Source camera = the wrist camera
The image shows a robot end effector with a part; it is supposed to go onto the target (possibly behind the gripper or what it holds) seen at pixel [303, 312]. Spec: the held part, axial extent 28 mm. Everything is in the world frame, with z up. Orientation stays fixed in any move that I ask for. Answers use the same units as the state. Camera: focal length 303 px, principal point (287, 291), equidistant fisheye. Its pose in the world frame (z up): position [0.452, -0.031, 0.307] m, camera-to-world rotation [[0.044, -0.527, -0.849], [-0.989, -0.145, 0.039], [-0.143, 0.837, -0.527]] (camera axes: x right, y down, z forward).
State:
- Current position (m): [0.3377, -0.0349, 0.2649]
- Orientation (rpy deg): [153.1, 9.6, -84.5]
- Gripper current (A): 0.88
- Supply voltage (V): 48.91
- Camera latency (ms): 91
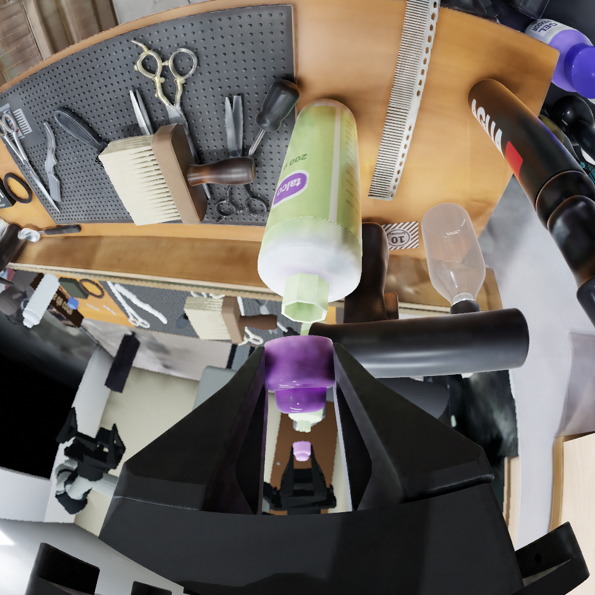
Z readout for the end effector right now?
0.2649 m
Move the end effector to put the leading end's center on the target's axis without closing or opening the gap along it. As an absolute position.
[0.3256, -0.0358, 0.2649]
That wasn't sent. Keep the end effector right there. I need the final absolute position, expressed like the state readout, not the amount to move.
[0.3377, -0.0349, 0.2649]
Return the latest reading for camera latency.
91 ms
